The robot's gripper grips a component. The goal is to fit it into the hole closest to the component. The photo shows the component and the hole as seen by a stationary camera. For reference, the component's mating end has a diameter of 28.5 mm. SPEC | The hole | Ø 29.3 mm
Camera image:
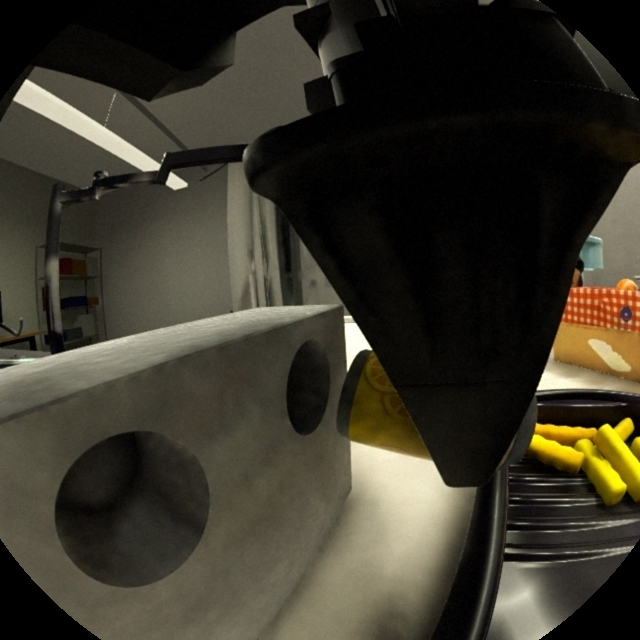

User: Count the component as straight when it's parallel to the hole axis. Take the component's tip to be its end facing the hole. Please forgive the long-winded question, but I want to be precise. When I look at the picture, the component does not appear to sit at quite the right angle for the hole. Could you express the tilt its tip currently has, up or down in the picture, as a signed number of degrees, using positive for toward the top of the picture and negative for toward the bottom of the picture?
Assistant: +9°

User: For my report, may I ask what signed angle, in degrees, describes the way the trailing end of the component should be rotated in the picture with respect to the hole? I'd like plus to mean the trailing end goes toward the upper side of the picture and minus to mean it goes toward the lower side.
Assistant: +9°

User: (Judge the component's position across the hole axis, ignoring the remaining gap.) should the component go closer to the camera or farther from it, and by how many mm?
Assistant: closer to the camera, 6 mm

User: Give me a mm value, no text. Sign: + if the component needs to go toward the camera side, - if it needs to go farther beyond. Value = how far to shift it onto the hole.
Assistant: 6

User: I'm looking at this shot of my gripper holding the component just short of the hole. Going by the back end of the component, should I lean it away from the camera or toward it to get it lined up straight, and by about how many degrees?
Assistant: Toward the camera, 3°
